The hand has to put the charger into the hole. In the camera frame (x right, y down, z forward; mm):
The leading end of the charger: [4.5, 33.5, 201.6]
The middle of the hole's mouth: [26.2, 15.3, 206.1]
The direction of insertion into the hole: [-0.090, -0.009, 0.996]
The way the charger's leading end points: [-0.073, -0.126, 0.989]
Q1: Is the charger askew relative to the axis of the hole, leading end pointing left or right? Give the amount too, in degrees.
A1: Right, 1°
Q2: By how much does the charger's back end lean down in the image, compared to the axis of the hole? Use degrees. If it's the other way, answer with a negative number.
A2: 7
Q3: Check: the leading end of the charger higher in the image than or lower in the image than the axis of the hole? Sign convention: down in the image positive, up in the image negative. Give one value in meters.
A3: 0.0182
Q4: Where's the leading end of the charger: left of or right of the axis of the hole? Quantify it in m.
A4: Left, 0.0220 m
